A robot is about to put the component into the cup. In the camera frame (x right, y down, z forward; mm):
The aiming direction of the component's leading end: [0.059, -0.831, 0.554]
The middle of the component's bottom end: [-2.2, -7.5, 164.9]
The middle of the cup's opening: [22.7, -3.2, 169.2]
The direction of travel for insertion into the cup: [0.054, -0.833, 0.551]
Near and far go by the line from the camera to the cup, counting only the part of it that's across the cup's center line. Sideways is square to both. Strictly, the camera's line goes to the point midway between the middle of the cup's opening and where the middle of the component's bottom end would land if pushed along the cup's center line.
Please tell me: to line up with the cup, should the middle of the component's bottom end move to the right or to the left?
Right
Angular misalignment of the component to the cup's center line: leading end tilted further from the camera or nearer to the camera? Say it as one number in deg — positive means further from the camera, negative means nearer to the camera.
0.2
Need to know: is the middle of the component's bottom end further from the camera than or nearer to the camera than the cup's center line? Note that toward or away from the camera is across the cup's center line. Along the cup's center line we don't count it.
Nearer
